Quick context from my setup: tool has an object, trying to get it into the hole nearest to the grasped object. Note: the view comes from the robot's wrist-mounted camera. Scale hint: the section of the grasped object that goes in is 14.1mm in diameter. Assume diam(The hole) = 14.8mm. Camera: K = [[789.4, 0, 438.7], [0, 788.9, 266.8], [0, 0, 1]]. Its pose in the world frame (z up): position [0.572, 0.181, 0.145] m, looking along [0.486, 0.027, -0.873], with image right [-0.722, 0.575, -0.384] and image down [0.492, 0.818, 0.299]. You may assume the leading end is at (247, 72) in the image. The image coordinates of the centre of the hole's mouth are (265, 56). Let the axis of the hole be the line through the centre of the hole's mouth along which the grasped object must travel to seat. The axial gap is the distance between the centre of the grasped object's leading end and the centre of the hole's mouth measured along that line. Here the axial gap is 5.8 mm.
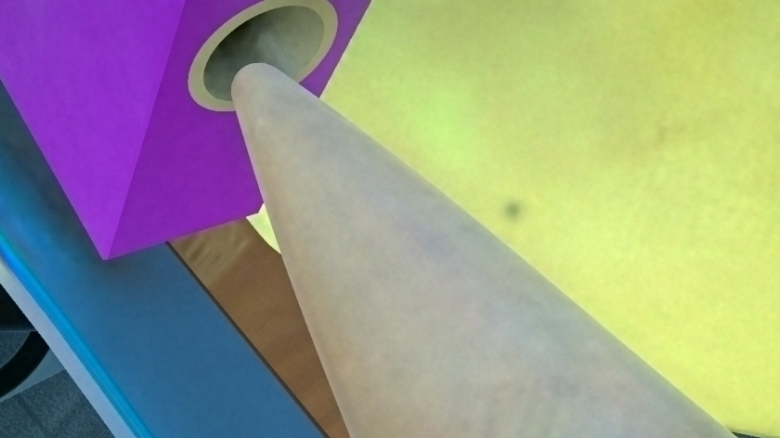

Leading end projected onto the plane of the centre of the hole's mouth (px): (217, 27)
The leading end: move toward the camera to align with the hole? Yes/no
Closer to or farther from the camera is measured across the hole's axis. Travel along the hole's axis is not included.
No
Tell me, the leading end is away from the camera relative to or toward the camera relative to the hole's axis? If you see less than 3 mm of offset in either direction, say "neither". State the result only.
Toward
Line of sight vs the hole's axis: 59 deg
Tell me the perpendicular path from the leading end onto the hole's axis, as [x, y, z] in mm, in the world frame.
[2.5, 2.2, -8.7]
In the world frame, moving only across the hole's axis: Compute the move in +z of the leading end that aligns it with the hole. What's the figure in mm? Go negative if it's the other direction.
-9
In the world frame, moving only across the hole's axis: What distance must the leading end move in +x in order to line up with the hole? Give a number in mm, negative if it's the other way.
3
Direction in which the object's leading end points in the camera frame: [-0.55, -0.76, 0.33]
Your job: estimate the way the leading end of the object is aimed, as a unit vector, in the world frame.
[0.18, -0.93, -0.31]
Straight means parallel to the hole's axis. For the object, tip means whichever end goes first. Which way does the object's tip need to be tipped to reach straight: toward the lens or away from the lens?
Toward the lens, by 8°.
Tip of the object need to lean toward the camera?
Yes
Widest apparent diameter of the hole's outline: 135 px
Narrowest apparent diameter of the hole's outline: 73 px
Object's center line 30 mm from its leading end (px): (415, 316)
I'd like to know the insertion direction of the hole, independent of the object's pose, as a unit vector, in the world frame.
[0.10, -0.97, -0.21]
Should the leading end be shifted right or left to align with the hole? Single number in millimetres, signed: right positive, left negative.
3
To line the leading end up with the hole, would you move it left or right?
Right
